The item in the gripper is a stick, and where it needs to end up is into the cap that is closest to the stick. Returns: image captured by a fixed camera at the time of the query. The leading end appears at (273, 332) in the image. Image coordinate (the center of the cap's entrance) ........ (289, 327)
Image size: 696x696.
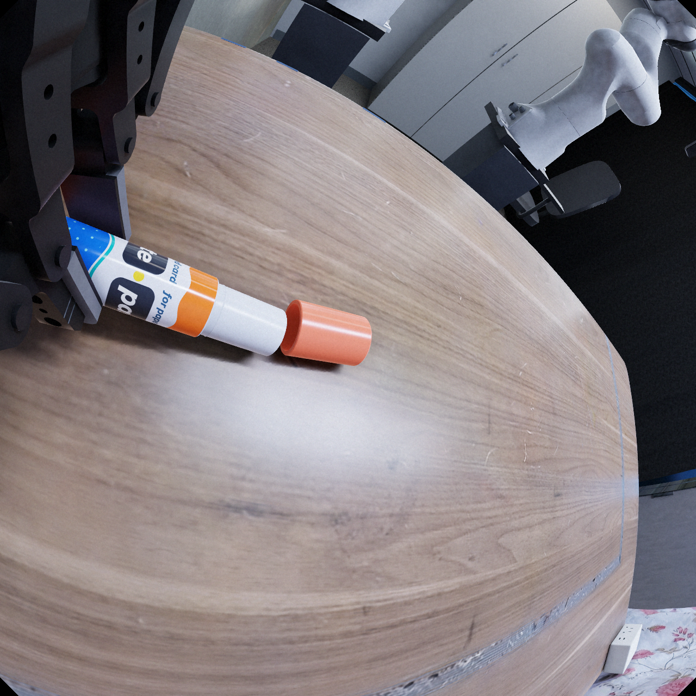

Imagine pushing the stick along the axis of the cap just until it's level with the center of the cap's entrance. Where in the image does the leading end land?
(290, 335)
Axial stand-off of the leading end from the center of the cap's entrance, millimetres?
7.9 mm
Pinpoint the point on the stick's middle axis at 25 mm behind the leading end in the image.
(220, 312)
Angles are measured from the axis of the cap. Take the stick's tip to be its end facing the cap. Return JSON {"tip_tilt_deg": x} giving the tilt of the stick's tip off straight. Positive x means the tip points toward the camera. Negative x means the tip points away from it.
{"tip_tilt_deg": -9.3}
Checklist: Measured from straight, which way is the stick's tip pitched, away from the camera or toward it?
The tip is pitched 9.3° away from the camera.
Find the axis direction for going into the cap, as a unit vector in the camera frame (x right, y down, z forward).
[0.84, 0.16, 0.51]
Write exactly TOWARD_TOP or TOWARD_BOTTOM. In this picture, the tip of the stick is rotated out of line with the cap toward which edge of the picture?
TOWARD_BOTTOM
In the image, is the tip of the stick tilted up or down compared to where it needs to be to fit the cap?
down
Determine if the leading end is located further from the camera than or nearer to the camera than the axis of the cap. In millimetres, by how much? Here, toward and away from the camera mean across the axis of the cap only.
nearer, 3.1 mm
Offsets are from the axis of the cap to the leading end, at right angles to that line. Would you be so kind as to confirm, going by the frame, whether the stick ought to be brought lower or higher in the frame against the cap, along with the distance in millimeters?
Higher, 3.7 mm
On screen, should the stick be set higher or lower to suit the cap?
higher
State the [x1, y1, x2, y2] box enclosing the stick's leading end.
[260, 309, 287, 356]
